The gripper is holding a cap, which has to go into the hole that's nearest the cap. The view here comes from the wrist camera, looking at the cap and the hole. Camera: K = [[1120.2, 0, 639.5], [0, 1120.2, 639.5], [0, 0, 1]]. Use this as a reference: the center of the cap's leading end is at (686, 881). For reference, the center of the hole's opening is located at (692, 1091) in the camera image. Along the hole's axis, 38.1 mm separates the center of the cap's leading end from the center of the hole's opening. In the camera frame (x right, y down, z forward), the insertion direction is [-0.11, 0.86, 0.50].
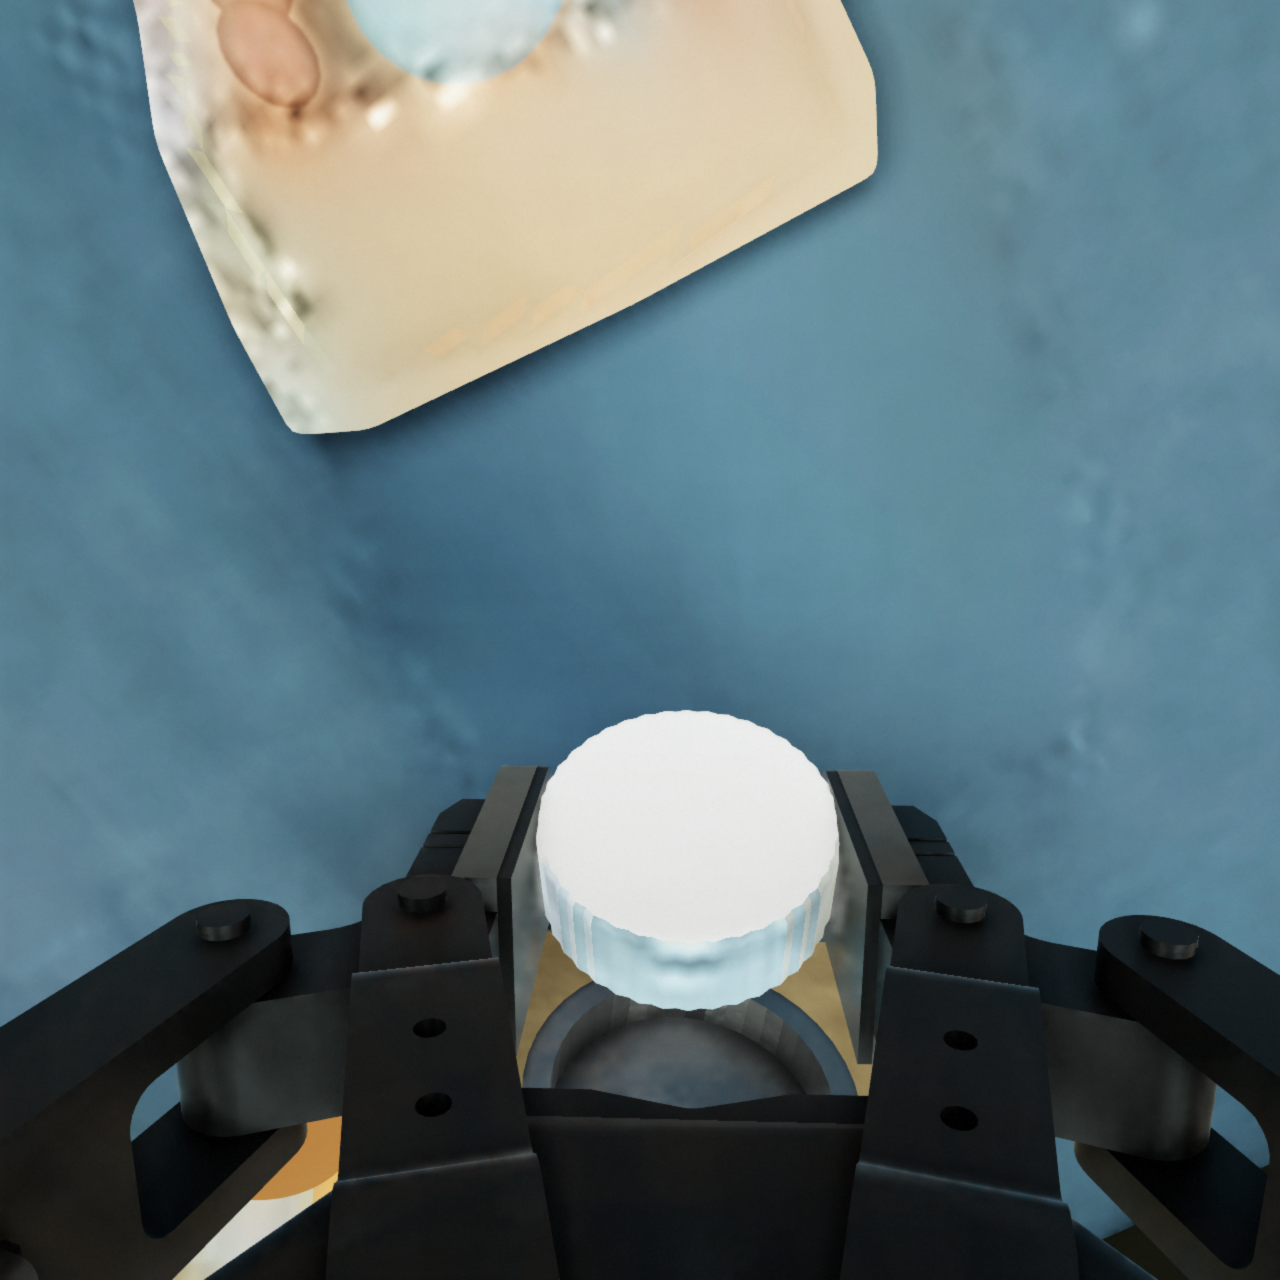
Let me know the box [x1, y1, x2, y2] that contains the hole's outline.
[550, 981, 833, 1227]
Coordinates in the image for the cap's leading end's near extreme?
(663, 1010)
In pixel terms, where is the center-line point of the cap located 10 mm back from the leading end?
(687, 833)
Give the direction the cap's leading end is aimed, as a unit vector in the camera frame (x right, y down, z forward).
[0.02, 0.75, 0.66]
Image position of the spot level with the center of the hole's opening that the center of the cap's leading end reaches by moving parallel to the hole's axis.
(655, 1068)
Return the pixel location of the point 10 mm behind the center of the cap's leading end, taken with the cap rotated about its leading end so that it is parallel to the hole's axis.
(696, 823)
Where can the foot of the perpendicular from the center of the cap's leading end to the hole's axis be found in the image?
(729, 902)
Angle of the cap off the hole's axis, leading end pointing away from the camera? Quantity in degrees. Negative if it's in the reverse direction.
12
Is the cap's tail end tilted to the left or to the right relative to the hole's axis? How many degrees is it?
Left, 5 deg
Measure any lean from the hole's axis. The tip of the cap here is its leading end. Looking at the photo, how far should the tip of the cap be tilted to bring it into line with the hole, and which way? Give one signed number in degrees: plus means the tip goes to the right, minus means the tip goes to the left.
-5°
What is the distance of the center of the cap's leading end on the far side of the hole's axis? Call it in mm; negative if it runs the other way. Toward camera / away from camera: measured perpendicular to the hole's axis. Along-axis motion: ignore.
2
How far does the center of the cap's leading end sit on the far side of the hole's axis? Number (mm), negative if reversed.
2
